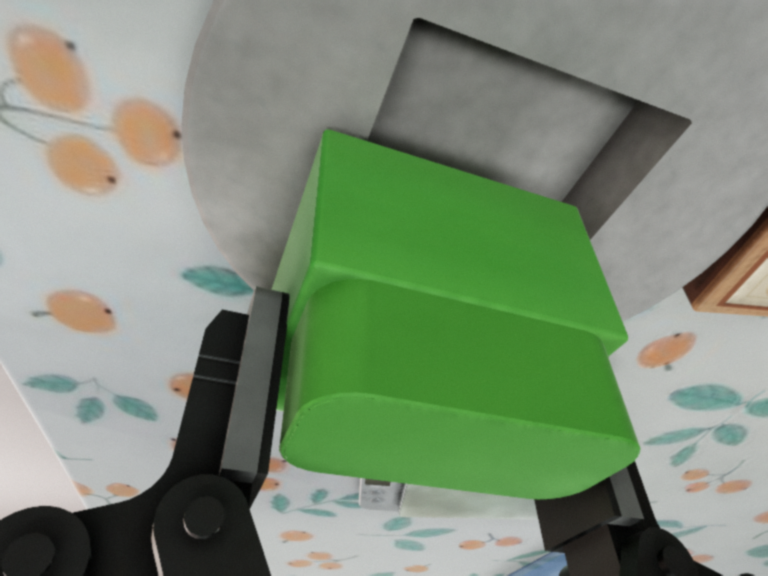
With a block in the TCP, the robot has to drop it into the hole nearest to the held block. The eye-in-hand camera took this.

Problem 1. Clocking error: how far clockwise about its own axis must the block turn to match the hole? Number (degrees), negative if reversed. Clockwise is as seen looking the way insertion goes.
-1

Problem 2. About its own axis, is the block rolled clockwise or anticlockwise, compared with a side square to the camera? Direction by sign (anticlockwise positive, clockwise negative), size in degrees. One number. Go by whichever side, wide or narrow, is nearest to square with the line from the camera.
-25

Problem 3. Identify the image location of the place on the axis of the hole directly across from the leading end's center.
(490,207)

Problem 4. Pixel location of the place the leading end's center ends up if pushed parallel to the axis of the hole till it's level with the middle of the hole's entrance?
(405,252)

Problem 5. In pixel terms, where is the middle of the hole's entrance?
(487,196)

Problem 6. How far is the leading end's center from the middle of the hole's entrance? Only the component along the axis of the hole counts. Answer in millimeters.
4.0 mm

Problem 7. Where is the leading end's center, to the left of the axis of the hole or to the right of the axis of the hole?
Left

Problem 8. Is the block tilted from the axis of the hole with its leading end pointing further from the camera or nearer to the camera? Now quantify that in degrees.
Nearer, 1 degree

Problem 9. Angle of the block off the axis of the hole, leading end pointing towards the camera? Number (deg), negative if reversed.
+1

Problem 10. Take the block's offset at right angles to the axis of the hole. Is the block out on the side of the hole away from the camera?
Yes

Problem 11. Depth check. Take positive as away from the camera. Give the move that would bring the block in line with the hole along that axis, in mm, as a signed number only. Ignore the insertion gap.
-14.4

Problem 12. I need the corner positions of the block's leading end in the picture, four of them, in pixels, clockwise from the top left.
(324,126), (579,206), (458,349), (264,309)

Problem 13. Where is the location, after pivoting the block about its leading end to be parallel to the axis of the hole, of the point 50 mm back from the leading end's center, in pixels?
(417,442)

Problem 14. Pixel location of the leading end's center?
(406,263)
